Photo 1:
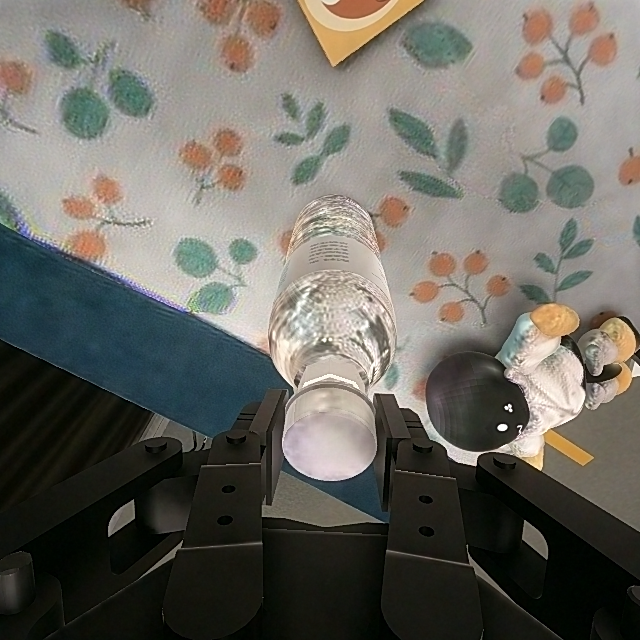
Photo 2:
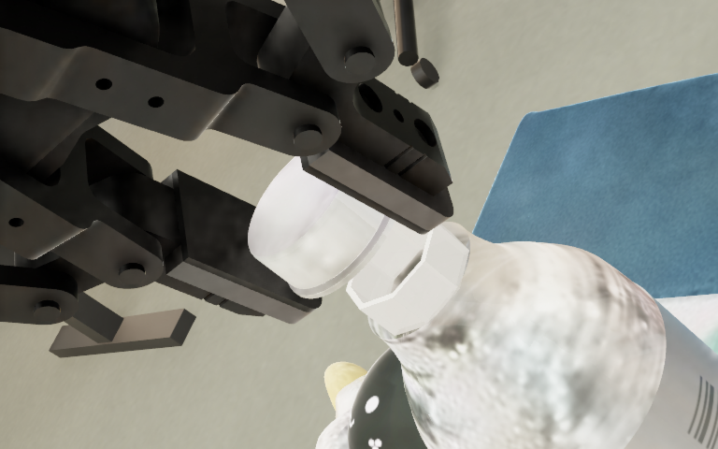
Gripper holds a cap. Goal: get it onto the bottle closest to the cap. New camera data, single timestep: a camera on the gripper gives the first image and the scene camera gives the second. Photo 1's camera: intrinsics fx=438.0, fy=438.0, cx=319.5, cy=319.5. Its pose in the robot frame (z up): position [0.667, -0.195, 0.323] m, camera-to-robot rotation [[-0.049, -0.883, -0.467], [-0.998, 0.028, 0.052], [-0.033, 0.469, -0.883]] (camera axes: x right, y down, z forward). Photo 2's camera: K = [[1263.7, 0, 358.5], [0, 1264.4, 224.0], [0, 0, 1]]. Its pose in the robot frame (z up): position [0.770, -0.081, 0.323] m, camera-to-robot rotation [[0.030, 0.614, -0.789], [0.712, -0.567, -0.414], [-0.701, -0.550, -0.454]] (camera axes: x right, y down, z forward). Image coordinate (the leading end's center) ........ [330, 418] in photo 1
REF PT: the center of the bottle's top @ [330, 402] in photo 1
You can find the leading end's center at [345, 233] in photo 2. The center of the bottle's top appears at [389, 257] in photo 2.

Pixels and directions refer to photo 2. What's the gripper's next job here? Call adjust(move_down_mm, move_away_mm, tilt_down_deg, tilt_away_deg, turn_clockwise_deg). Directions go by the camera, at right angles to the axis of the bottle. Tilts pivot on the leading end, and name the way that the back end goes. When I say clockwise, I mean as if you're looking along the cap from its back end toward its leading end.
adjust(-1.8, 3.4, 1, 0, 0)
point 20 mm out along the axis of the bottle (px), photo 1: [330, 441]
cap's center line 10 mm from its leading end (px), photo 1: [329, 439]
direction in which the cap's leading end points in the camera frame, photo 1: [0.04, -0.47, 0.88]
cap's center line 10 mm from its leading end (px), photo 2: [310, 206]
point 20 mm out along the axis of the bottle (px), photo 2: [321, 204]
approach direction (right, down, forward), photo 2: [0.70, 0.55, 0.45]
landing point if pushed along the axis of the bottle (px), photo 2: [390, 268]
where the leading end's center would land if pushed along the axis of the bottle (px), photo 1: [330, 394]
